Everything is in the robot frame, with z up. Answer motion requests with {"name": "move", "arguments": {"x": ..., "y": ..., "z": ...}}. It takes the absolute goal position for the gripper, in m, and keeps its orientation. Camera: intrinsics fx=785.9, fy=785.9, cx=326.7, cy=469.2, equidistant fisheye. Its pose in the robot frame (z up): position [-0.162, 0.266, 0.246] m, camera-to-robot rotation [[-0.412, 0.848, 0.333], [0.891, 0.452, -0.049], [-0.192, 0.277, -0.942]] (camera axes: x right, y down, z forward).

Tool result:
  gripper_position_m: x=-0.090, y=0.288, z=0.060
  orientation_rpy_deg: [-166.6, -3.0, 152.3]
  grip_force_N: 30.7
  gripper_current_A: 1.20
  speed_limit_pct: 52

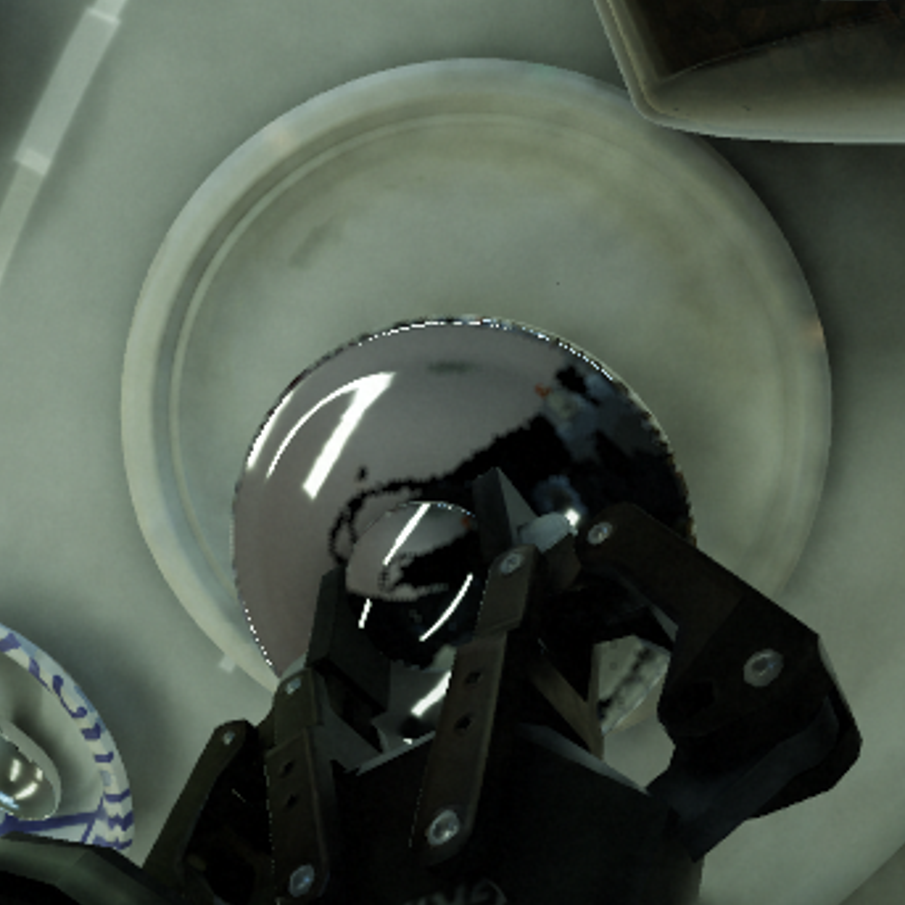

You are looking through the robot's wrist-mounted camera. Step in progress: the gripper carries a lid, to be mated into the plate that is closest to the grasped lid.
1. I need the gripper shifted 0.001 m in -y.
{"name": "move", "arguments": {"x": -0.090, "y": 0.287, "z": 0.060}}
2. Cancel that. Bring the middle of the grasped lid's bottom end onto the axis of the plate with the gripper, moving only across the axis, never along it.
{"name": "move", "arguments": {"x": -0.115, "y": 0.280, "z": 0.060}}
